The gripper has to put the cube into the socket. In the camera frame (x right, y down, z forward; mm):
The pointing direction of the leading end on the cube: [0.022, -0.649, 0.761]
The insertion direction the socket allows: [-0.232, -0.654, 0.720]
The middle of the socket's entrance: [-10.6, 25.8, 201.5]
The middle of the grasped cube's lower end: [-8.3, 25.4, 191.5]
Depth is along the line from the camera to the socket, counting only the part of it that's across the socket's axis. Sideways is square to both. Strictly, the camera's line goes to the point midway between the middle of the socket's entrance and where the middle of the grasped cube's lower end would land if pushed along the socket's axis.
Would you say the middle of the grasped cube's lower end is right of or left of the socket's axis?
right
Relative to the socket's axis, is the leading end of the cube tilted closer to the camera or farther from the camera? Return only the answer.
farther
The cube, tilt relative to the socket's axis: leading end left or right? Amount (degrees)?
right, 14°
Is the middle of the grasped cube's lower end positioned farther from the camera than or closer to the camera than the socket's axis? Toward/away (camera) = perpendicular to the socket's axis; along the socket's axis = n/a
closer
